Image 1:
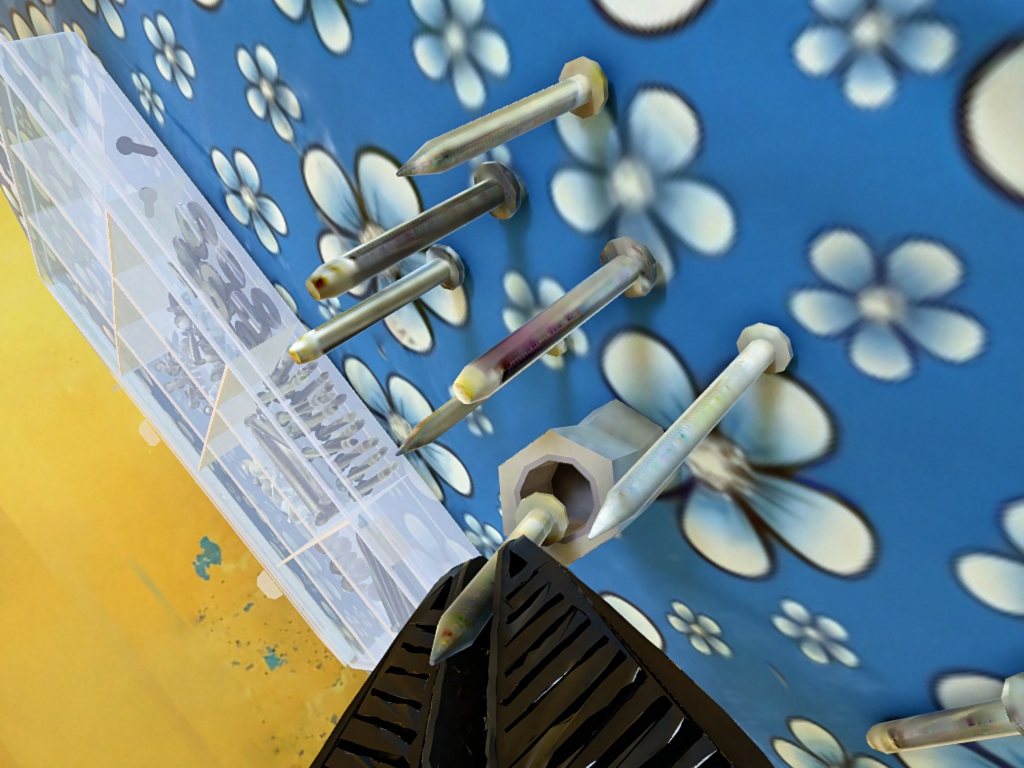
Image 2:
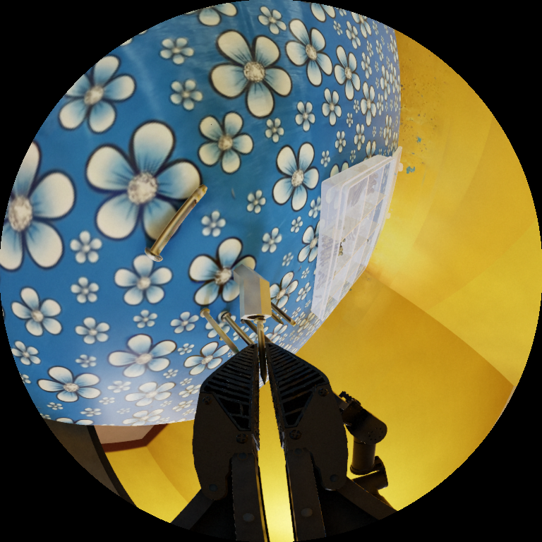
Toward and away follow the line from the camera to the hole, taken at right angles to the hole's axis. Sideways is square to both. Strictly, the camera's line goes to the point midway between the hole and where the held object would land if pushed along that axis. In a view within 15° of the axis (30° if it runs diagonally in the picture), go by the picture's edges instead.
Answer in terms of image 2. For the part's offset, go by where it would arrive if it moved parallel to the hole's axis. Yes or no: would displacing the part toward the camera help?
No
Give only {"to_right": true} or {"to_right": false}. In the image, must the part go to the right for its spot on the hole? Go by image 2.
{"to_right": false}
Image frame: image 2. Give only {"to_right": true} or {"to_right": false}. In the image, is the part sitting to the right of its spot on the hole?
{"to_right": true}
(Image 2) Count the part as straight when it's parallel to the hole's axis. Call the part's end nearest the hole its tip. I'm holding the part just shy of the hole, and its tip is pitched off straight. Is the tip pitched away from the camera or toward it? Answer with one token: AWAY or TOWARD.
AWAY
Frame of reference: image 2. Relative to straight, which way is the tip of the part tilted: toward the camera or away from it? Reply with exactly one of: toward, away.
away
